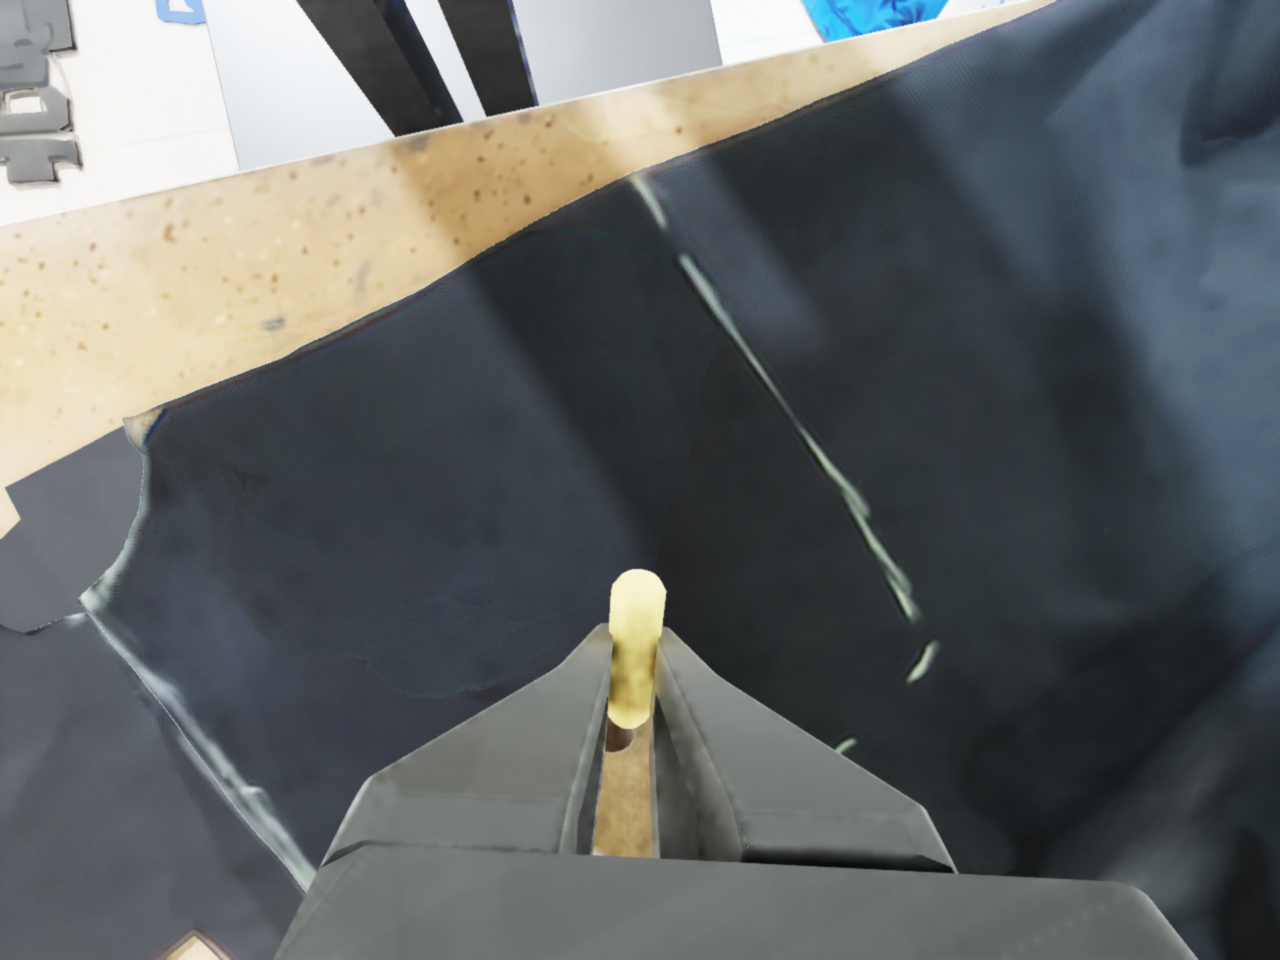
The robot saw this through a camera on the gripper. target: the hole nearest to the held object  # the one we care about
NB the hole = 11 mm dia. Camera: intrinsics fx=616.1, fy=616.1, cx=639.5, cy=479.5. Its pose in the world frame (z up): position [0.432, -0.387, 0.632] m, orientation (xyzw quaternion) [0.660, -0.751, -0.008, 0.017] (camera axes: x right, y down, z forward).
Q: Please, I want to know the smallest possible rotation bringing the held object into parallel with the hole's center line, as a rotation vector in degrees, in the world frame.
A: [0, 0, 1]
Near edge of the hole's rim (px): (610, 752)
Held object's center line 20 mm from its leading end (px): (633, 652)
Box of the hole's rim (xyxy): [588, 711, 634, 752]
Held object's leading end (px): (627, 716)

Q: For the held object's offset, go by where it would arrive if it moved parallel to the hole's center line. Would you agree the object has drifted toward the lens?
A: Yes

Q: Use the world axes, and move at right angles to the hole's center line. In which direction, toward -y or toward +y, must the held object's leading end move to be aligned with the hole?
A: +y

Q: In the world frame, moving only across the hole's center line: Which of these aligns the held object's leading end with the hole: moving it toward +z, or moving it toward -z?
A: -z

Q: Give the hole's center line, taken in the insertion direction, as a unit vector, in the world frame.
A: [-0.85, 0.16, -0.50]

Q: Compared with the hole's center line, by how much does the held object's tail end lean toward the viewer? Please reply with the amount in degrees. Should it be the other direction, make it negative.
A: 0

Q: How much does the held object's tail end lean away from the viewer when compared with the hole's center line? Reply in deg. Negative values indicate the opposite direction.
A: 0
